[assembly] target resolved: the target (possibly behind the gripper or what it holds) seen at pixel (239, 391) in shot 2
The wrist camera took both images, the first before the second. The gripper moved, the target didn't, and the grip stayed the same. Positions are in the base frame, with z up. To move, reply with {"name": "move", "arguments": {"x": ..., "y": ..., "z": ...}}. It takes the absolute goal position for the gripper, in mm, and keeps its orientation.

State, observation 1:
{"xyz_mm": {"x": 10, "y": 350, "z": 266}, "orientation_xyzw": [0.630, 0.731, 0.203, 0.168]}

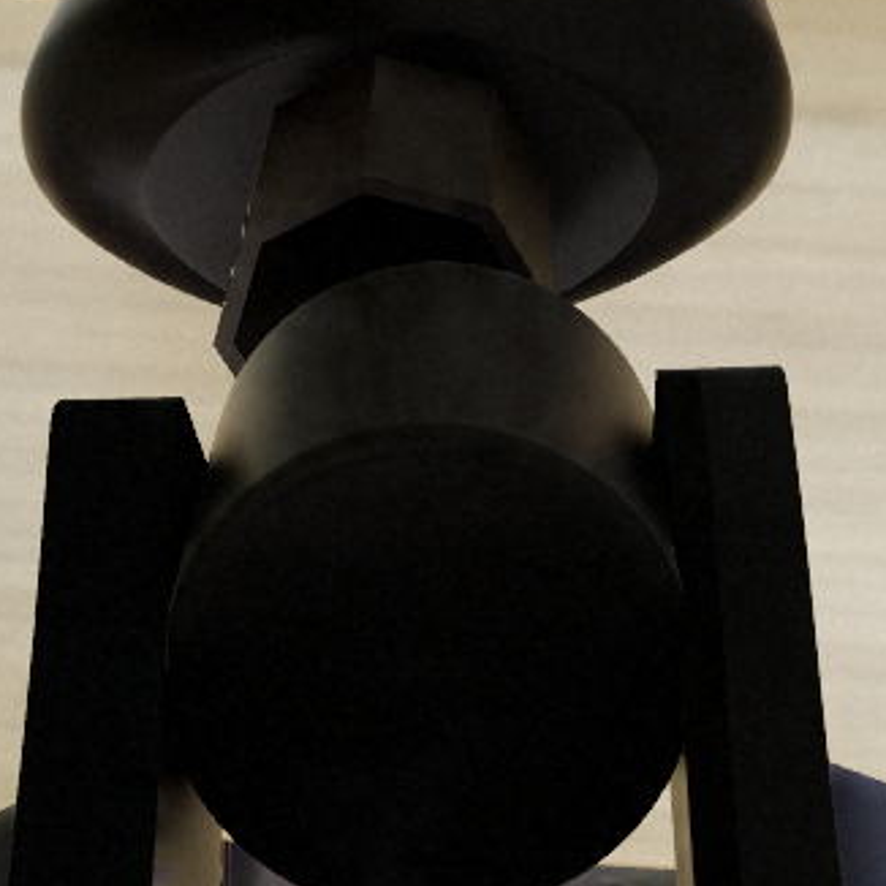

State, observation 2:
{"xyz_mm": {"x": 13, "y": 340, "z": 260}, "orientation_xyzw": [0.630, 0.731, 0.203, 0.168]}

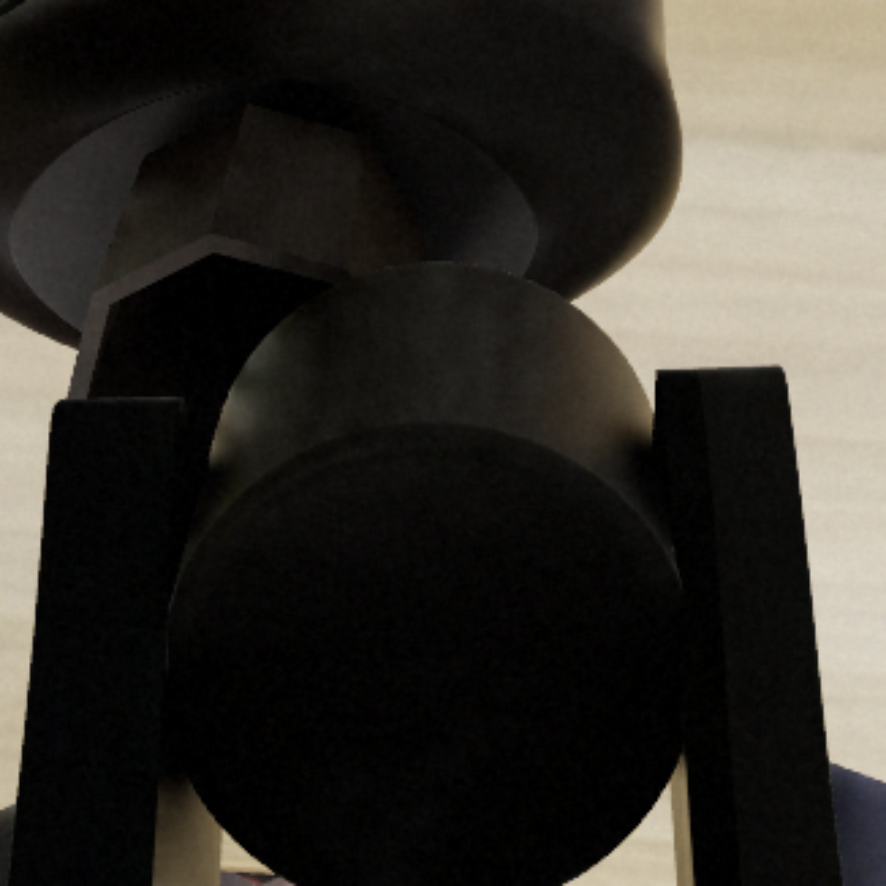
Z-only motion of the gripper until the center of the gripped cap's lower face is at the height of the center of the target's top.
{"name": "move", "arguments": {"x": 13, "y": 340, "z": 249}}
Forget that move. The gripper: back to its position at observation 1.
{"name": "move", "arguments": {"x": 10, "y": 350, "z": 266}}
